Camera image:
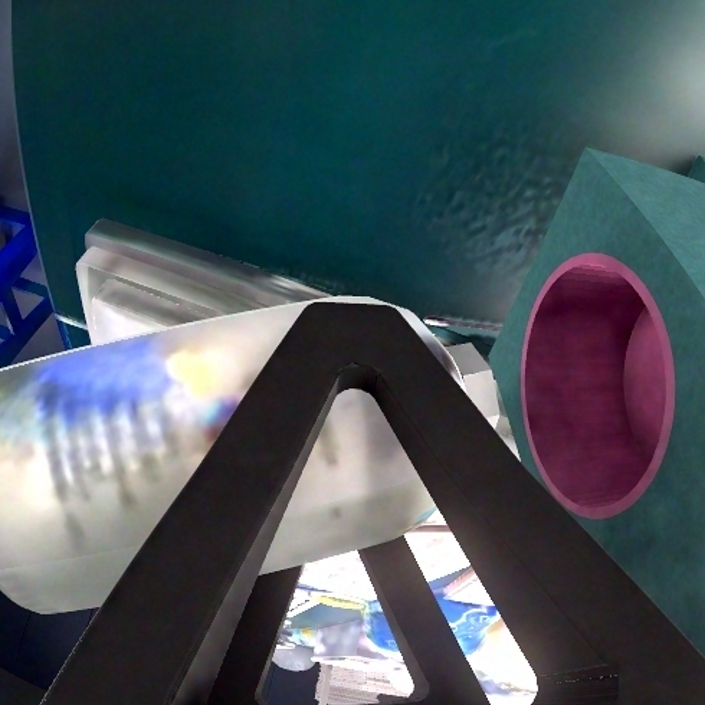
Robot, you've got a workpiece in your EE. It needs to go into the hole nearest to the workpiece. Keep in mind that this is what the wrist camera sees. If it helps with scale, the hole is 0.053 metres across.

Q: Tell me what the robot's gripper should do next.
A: Tilt the workpiece's back end 10° toward the top of the picture and 5° away from the viewer, pivoting on its leading end. Shift the workpiece 5.3 mm toward the viewer. Then slide it straight in.

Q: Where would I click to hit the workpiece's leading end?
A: (471, 393)

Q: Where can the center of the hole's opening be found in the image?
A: (581, 386)

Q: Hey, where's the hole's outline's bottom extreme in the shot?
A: (580, 506)

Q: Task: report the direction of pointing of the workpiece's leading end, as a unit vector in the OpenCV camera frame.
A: [0.94, -0.20, 0.29]

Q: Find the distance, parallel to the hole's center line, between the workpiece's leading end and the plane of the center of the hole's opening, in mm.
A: 24.1 mm

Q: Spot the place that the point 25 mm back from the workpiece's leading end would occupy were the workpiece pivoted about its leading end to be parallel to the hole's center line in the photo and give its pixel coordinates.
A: (351, 397)

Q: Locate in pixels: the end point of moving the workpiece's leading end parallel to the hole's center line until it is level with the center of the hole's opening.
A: (568, 391)
